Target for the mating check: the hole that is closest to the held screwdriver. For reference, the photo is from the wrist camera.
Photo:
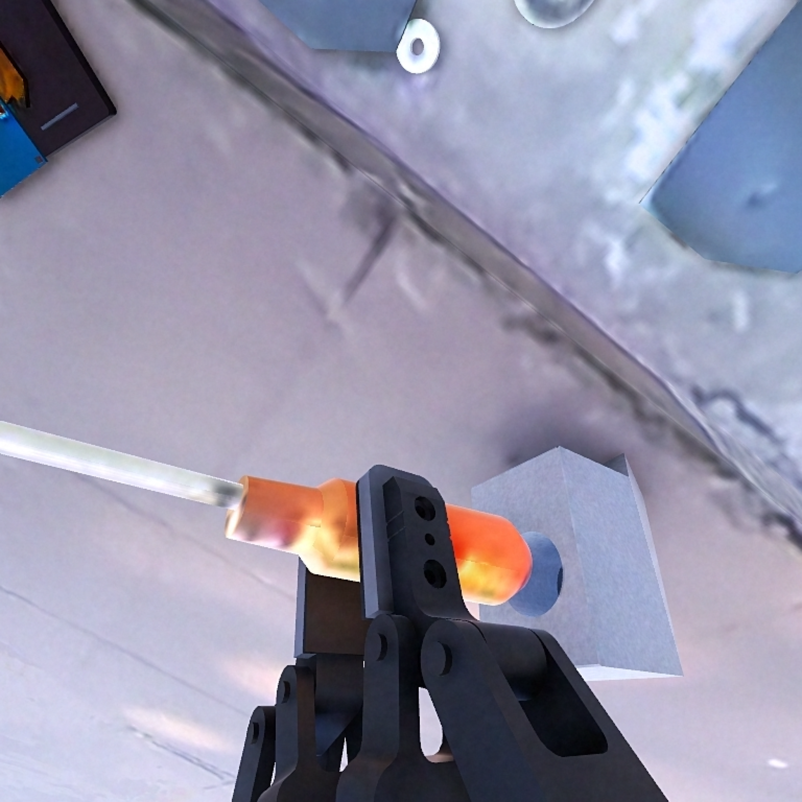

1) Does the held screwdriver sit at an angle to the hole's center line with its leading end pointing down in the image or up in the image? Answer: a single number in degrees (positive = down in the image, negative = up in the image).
-1
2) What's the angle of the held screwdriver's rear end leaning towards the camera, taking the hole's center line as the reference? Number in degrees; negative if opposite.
0
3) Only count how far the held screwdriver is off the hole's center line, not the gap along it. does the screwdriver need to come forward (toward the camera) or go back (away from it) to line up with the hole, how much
back, 10.9 mm
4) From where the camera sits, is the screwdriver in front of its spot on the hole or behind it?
in front
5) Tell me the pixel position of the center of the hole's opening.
(530, 572)
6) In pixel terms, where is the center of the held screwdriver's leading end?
(512, 563)
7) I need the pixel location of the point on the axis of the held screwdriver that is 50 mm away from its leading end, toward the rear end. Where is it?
(392, 536)
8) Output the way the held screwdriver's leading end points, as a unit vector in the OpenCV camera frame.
[0.82, 0.32, 0.47]
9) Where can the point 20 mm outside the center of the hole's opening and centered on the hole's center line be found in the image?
(492, 563)
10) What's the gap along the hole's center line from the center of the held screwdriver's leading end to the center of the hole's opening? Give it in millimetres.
21.3 mm
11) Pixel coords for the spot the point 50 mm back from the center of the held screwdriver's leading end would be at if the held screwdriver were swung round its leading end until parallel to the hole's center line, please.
(393, 533)
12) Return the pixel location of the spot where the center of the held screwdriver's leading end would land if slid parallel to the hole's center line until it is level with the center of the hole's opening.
(553, 573)
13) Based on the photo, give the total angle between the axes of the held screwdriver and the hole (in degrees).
1°
